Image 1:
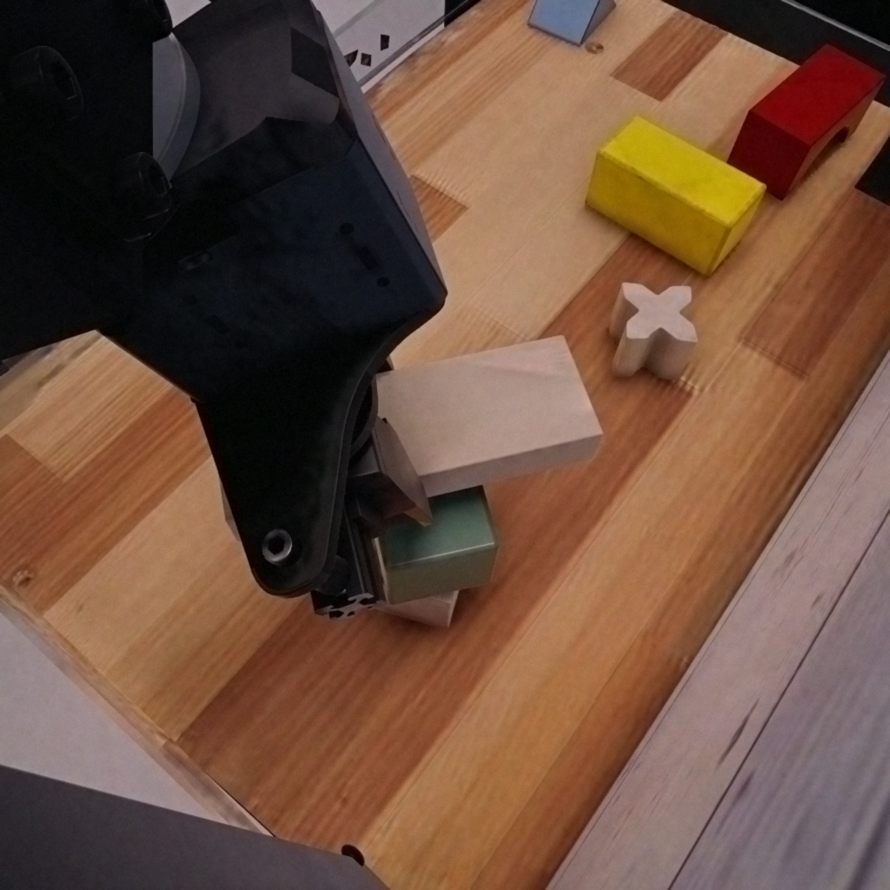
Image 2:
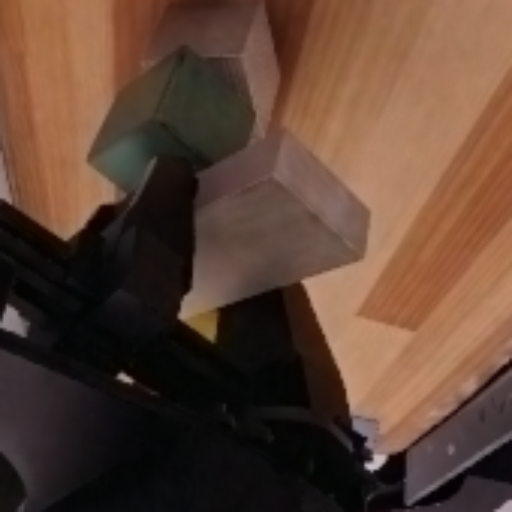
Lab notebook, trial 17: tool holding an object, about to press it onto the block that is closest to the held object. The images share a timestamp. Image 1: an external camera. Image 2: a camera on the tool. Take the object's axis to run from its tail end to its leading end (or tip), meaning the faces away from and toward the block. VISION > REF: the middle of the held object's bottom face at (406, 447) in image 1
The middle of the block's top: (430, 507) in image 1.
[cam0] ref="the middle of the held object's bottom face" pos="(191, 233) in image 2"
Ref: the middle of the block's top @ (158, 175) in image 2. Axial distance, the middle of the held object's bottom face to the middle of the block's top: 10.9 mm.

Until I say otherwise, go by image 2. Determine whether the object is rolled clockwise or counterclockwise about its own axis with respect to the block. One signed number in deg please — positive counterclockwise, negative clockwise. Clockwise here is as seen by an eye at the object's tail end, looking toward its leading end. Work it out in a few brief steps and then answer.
Across its leading end, its midline runs from (148, 199) to (231, 264)
Matched to the block, that would run from (149, 198) to (230, 264)
So it's rolled about 1° counterclockwise
Answer: 1
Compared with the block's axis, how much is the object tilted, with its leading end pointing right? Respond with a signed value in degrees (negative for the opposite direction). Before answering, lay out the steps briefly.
Leading end at (191, 233)
10 mm back along its center line: (181, 264)
If it were straight, that would be at (181, 264)
The difference has a component of 0.5 px left
At about 4.09 px/mm, that's 0.5 / 4.09 = 0.1 mm
Its tail end leans asin(0.1 / 10) = 1° that way, so its leading end points right
Answer: 1
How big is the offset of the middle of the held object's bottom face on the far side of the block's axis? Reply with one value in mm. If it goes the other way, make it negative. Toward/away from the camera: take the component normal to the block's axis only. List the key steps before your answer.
Image 2: leading end at (191, 233), block at (158, 175)
Image 1: leading end at (406, 447), block at (430, 507)
Let g be the gap along the axis, d the offset away from image 2's camera, and s the offset to the right in image 2
s ≈ 12.8 mm
In image 2 it looks 10.4 mm out along the axis: 0.78 g + 0.62 d - 0.03 s = 10.4
In image 1 it looks -6.5 mm across the axis (right is positive): 0.71 d - 0.71 s = -6.5
Solving: g = 10.9 mm, d = 3.6 mm
Answer: 3.6
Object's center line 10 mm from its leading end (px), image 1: (406, 428)
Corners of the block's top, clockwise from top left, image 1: (362, 469), (473, 446), (502, 546), (385, 573)
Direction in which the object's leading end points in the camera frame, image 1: [-0.03, 0.46, 0.89]
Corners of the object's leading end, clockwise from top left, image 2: (53, 250), (286, 124), (372, 210), (131, 302)
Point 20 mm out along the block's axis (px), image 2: (135, 237)
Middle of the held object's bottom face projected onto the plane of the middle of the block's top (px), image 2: (202, 200)
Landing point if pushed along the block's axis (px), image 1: (407, 466)
